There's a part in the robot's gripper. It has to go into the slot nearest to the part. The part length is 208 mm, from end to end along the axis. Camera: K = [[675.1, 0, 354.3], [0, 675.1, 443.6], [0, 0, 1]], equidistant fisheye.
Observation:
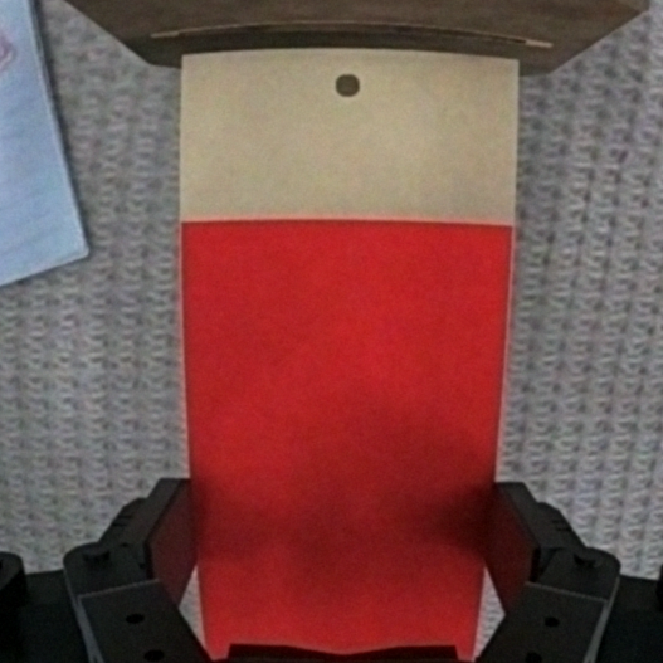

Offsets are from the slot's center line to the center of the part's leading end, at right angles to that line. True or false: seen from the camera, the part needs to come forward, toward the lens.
False
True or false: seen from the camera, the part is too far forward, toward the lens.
True
